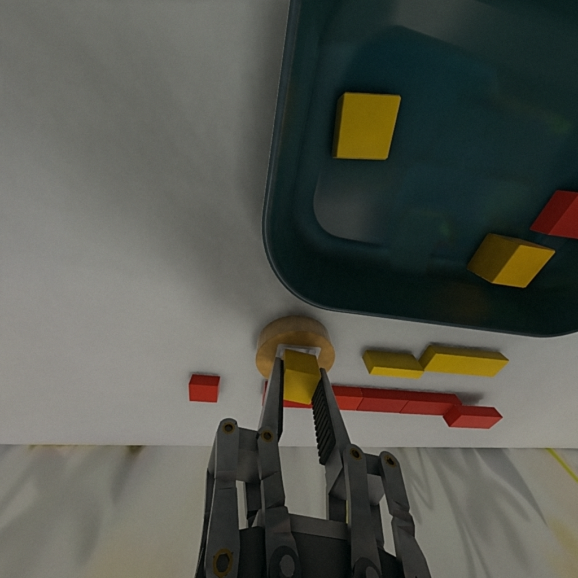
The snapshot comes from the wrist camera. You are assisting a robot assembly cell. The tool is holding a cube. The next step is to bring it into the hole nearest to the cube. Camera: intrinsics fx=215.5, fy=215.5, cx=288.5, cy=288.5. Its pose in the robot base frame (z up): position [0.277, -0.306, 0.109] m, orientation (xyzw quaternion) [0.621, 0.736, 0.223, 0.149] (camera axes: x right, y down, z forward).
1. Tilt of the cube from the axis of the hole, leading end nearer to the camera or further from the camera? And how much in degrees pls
further, 11.9°
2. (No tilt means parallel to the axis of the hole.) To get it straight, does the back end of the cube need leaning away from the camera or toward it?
Away from the camera
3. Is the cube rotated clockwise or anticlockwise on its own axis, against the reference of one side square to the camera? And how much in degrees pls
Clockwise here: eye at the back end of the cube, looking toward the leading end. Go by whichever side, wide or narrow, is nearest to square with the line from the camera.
clockwise, 21.3°
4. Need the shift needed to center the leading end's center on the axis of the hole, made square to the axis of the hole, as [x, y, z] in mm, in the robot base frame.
[2.1, 0.7, 0.0]
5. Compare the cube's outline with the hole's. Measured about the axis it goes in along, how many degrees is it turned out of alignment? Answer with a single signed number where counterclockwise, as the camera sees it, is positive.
-6.3 degrees
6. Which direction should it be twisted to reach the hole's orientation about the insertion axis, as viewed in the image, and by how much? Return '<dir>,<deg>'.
counterclockwise,6.3
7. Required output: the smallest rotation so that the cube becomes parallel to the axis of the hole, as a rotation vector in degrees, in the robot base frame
[-4, 11, 0]
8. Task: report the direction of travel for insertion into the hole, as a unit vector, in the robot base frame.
[0.00, 0.00, -1.00]
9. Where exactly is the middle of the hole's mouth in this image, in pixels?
x=295, y=361
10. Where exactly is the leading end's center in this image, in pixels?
x=295, y=364
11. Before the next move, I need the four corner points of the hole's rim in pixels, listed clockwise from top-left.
x=281, y=347, x=316, y=350, x=308, y=374, x=275, y=371
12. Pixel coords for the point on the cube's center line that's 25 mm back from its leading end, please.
x=297, y=386
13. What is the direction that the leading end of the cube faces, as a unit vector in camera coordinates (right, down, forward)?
[-0.03, -0.33, 0.94]
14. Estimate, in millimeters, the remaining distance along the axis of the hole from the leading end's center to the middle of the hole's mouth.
6.0 mm
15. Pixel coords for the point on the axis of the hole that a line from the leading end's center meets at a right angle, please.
x=296, y=366
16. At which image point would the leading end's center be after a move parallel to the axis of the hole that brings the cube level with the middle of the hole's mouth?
x=295, y=359
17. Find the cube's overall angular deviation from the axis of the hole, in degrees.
11.9°
